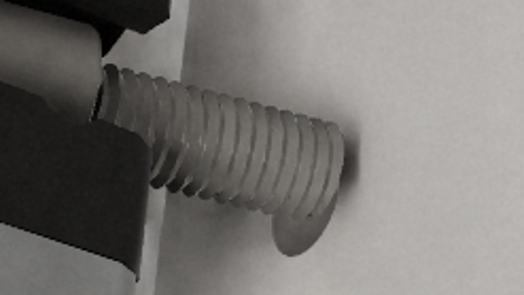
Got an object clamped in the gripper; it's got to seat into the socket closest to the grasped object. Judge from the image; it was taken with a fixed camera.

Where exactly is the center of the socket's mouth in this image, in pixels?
[303, 201]
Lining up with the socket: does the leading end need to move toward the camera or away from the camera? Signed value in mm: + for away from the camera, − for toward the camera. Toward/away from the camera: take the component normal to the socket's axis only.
4.4
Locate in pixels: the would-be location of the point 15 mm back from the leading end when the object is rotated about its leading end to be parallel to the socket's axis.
[154, 115]
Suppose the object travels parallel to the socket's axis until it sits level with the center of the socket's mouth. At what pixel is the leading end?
[342, 180]
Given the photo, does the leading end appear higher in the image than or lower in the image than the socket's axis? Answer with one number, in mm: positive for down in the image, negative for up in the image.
-2.5
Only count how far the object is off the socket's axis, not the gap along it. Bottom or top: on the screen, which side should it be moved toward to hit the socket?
bottom
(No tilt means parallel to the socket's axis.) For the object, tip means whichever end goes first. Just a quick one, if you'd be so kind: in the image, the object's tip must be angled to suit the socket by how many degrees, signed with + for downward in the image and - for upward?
+5°
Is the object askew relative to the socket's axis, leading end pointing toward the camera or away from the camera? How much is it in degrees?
9 degrees toward
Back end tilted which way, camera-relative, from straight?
Away from the camera.
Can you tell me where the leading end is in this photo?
[320, 172]
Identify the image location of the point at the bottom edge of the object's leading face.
[305, 224]
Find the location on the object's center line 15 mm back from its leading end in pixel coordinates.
[137, 128]
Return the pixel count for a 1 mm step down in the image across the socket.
12.4
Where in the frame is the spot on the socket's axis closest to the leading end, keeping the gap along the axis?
[282, 193]
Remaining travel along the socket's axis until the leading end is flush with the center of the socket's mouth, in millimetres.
2.2 mm
